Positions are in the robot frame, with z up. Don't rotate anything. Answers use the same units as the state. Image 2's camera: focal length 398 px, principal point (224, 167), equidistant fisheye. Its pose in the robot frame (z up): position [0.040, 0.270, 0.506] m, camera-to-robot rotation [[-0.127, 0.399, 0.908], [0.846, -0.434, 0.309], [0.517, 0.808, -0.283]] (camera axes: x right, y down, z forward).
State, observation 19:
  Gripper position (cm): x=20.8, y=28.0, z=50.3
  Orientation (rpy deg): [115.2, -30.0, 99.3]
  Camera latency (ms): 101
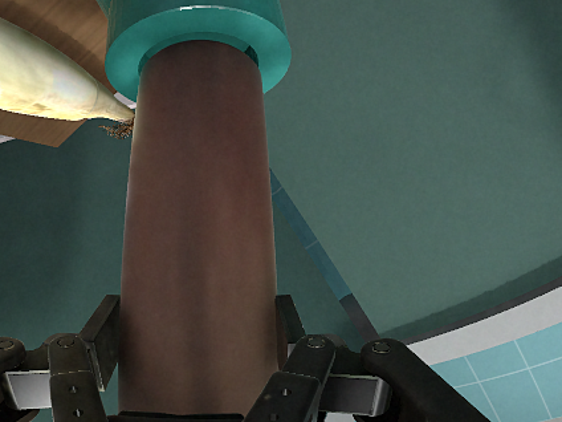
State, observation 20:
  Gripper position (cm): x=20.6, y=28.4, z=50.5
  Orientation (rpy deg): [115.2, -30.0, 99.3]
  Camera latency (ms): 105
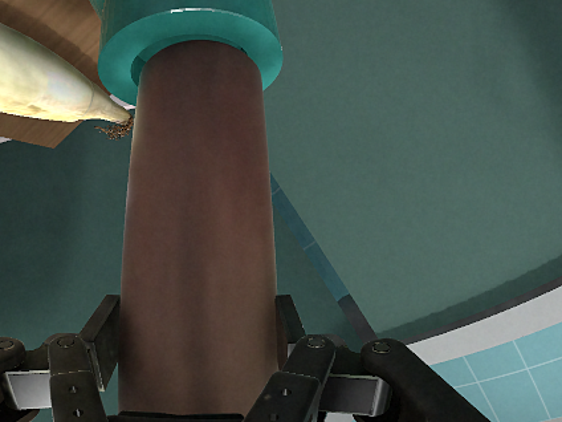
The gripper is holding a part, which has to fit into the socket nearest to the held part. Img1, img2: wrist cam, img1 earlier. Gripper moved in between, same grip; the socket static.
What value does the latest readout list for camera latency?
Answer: 105 ms
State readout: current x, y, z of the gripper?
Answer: x=20.6, y=28.4, z=50.5
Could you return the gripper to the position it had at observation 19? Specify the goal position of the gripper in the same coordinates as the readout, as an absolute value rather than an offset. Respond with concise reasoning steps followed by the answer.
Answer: Now at x=20.6, y=28.4, z=50.5
Move by x=0.2, y=-0.4, z=-0.2
x: 20.6 + 0.2 = 20.8
y: 28.4 - 0.4 = 28.0
z: 50.5 - 0.2 = 50.3
=> x=20.8, y=28.0, z=50.3
